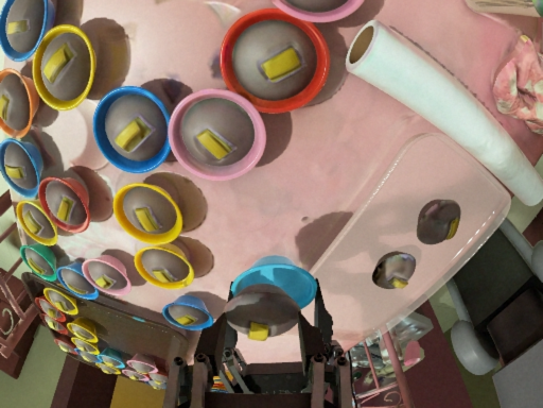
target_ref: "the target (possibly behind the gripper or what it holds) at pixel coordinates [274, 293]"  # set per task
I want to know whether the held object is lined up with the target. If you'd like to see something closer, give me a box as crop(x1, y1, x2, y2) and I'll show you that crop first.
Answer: crop(140, 190, 340, 390)
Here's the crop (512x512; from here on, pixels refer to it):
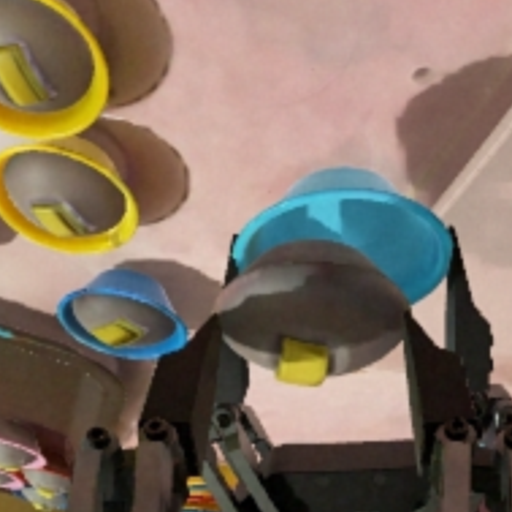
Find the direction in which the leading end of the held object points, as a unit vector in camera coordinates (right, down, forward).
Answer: [-0.01, -0.55, 0.83]
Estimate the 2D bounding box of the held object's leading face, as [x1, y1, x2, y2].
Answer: [250, 235, 376, 309]
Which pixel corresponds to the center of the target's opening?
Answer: (344, 265)
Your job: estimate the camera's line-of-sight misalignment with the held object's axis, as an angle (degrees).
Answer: 54°
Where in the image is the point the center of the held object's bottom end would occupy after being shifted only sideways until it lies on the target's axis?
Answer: (345, 282)
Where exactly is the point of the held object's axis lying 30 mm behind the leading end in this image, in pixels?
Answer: (313, 353)
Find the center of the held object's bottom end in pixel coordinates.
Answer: (314, 275)
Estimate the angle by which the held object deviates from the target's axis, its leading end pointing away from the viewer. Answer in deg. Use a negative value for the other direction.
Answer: 1
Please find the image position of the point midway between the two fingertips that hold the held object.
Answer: (313, 315)
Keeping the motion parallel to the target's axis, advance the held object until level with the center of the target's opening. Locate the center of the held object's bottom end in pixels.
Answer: (314, 258)
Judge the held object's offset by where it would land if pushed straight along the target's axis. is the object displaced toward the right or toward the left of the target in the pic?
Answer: toward the left
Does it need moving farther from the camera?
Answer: Yes.
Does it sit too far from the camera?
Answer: No.
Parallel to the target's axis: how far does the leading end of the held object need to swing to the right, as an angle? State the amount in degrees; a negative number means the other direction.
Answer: -1
